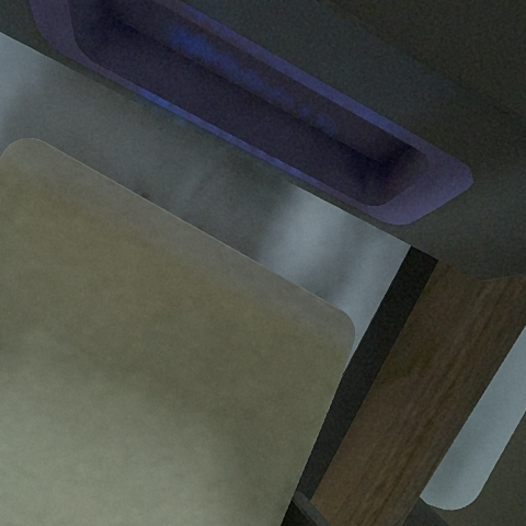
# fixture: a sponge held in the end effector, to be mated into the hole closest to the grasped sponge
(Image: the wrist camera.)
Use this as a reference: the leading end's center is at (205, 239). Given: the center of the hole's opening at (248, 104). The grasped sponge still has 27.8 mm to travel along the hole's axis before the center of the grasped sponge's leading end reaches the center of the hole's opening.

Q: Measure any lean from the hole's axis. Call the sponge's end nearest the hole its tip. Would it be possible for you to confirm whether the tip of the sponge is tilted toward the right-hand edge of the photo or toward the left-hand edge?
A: It is tilted toward the right-hand edge.

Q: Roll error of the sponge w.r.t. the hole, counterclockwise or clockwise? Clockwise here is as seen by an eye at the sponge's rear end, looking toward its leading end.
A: clockwise

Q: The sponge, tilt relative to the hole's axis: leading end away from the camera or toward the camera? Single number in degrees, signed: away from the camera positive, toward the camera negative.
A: -7

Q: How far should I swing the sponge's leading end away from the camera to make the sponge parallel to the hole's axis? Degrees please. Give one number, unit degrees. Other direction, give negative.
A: 7

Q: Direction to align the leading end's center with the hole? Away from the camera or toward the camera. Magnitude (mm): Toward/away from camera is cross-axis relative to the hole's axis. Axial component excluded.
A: toward, 5.9 mm

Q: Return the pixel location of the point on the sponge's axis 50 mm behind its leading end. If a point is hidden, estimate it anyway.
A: (84, 491)

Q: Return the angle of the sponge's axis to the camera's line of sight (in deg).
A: 76 degrees

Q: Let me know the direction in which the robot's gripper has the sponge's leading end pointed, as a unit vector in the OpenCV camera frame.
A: [0.43, -0.89, 0.16]

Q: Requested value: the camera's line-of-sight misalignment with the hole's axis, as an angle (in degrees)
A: 51 degrees

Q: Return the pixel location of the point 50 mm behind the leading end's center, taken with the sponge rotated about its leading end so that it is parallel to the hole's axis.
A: (98, 512)

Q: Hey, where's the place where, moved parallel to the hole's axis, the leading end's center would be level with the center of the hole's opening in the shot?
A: (250, 125)

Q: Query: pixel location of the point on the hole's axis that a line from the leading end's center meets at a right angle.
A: (200, 225)
